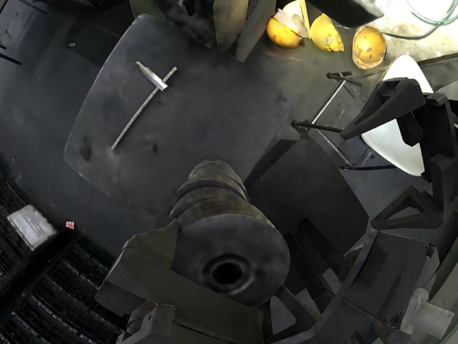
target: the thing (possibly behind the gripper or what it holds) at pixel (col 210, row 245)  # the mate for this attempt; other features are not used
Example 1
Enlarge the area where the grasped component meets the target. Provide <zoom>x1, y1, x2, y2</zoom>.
<zoom>80, 110, 310, 340</zoom>
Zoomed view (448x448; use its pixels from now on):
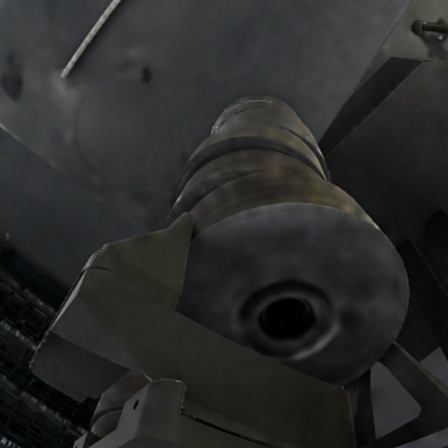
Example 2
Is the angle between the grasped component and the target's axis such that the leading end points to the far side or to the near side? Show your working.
Leading end at [276, 270]
30 mm back along its center line: [284, 306]
If it were straight, that would be at [276, 309]
The difference has a component of 2.4 px to the near side
At about 1.91 px/mm, that's 2.4 / 1.91 = 1.3 mm
Its rear end leans asin(1.3 / 30) = 2° that way, so its leading end points to the far side
Answer: far side
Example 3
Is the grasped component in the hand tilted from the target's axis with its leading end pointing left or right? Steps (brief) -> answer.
Leading end at [276, 270]
30 mm back along its center line: [284, 306]
If it were straight, that would be at [276, 309]
The difference has a component of 7.3 px right
At about 2.52 px/mm, that's 7.3 / 2.52 = 2.9 mm
Its rear end leans asin(2.9 / 30) = 6° that way, so its leading end points left
Answer: left
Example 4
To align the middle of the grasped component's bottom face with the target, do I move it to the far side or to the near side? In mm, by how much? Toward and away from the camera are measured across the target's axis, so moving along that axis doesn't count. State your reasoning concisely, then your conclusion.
Leading end at [276, 270], target at [254, 264]
Gap along the axis ≈ 11.0 mm
Pushed straight on, it lands at [275, 258]
Its miss has a component of 7.3 px to the near side
Scale that way ≈ 1.71 px/mm
Offset = 7.3 / 1.71 = 4.3 mm
Answer: 4.3 mm to the far side
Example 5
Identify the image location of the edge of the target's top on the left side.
[158, 257]
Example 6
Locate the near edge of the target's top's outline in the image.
[256, 171]
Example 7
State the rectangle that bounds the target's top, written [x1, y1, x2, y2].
[158, 172, 351, 336]
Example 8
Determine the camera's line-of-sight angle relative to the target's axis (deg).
32
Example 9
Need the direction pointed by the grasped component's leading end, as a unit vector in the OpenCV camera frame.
[-0.14, -0.15, 0.98]
